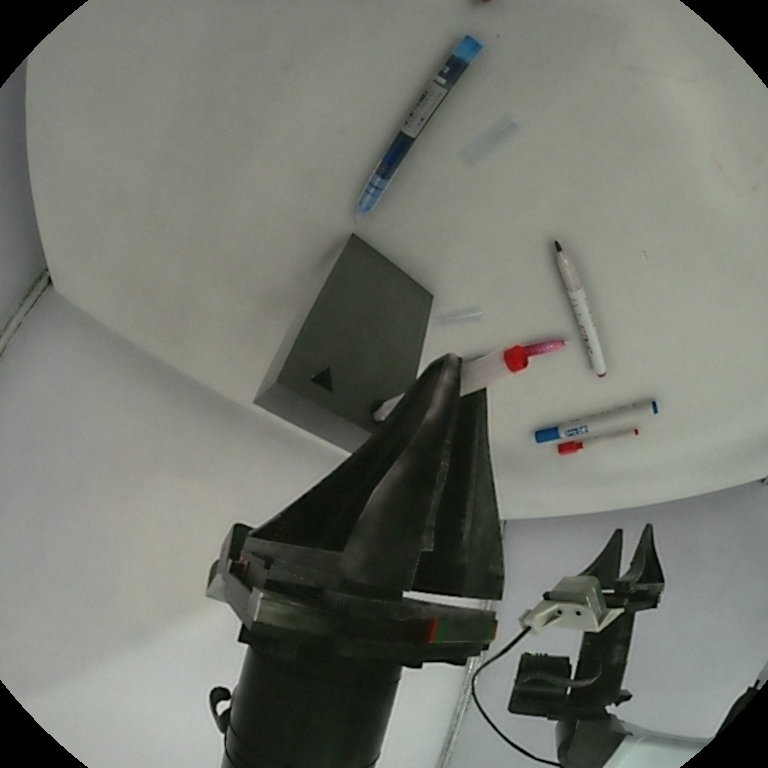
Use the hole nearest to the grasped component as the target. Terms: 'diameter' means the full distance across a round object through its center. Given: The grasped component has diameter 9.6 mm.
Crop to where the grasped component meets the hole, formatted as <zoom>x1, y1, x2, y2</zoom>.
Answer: <zoom>320, 360, 420, 460</zoom>
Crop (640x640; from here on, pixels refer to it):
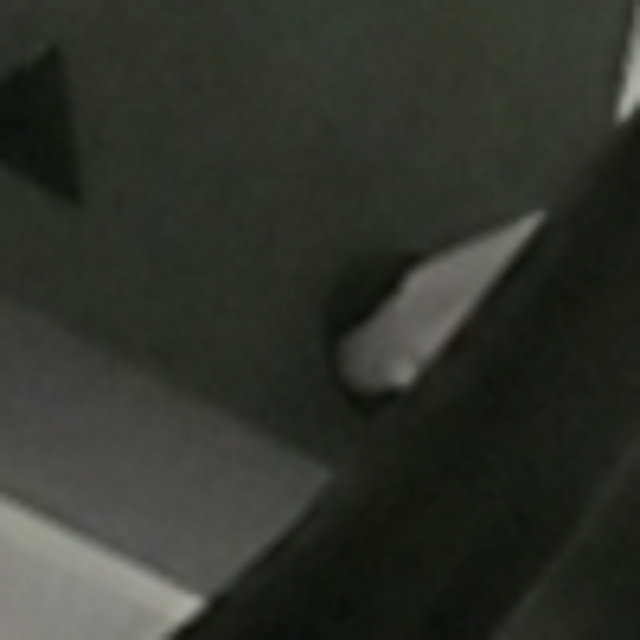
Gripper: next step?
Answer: Tilt the grasped component's rear end 3° away from the camera, pivoting on its leading end. Shift the grasped component 6 mm away from the camera. Then push it straight in.
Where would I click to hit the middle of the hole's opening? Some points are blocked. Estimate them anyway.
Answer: (403, 342)
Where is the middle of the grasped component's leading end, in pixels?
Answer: (356, 365)
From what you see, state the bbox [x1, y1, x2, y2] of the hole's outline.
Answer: [321, 247, 480, 439]
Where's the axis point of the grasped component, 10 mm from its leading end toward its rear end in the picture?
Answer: (430, 335)
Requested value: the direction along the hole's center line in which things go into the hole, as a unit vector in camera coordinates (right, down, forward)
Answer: [-0.60, 0.29, 0.74]
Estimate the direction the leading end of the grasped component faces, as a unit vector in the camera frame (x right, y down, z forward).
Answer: [-0.55, 0.29, 0.78]
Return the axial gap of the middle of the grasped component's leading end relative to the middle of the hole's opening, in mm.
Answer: 1 mm
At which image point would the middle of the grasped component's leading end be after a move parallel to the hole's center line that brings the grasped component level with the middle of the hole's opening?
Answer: (348, 367)
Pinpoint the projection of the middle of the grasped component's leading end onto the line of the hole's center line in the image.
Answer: (410, 340)
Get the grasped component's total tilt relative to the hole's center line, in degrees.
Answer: 4°
